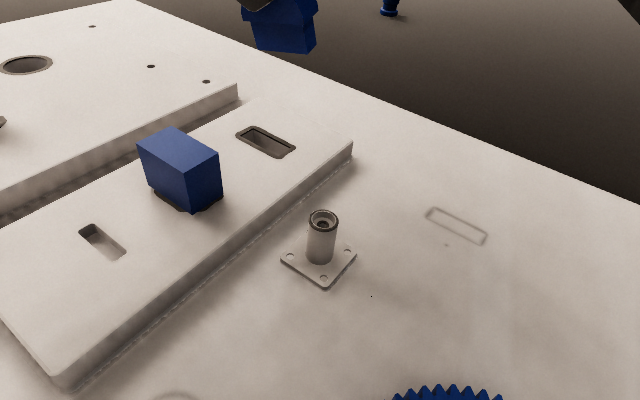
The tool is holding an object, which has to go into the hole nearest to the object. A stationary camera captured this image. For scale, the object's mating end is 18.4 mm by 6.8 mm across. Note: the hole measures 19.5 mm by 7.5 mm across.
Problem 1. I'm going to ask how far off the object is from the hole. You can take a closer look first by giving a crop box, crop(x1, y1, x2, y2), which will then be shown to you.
crop(190, 0, 420, 230)
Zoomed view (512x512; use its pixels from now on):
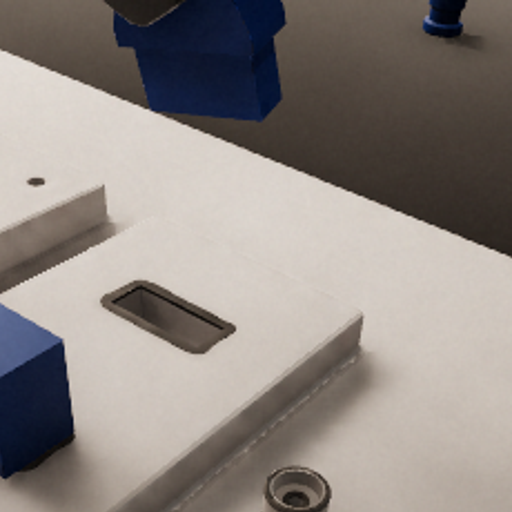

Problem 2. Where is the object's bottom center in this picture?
(215,104)

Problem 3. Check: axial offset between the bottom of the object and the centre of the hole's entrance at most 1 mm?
no

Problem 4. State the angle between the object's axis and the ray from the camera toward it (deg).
65

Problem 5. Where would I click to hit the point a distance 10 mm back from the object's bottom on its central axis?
(200,33)

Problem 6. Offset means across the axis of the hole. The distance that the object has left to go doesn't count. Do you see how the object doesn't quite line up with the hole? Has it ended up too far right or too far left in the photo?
It's ended up too far right.

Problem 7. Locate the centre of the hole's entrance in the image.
(167,315)

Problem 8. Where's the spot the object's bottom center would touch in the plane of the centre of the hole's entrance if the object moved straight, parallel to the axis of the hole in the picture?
(210,308)

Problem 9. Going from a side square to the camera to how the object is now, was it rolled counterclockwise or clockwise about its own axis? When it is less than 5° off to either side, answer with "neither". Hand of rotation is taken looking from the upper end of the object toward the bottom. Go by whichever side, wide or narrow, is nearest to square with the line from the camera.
clockwise

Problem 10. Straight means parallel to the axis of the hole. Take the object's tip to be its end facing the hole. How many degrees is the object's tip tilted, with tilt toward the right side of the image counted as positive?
13°

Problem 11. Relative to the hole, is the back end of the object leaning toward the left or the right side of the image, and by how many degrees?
Toward the left side, 13 degrees

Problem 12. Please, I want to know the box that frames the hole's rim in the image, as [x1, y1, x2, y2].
[109, 284, 225, 348]

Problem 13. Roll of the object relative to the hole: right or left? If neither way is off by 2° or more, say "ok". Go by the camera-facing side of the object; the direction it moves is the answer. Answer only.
right

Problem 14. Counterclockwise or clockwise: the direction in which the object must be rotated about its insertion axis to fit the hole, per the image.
clockwise

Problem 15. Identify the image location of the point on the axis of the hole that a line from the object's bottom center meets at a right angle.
(163,108)

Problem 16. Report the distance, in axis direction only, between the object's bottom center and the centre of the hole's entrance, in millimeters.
35

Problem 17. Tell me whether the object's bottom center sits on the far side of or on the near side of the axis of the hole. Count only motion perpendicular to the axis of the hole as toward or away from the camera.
far side

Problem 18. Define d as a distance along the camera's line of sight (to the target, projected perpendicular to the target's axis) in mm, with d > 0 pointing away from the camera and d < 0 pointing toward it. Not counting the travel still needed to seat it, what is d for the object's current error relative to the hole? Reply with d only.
2

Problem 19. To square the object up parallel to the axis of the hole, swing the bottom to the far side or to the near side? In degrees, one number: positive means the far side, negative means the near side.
-3

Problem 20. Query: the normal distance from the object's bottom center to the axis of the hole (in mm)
8
